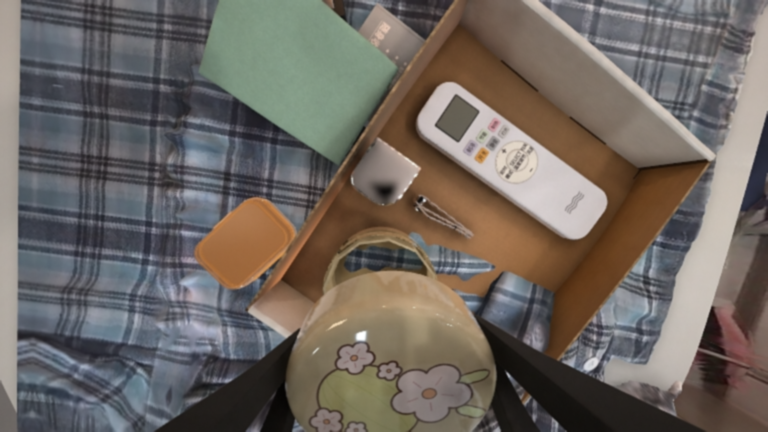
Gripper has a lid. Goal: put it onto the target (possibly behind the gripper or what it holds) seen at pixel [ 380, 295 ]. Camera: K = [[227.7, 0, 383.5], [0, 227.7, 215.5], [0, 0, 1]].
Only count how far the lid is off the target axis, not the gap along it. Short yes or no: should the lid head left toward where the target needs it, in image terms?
Yes
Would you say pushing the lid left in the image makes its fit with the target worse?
No
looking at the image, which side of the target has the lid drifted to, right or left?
right
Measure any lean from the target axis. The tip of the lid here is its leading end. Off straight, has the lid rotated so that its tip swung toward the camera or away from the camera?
Toward the camera
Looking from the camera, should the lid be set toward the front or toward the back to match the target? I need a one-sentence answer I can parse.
It should be set toward the front.
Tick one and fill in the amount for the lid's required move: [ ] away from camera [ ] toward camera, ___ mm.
Toward camera, 5 mm
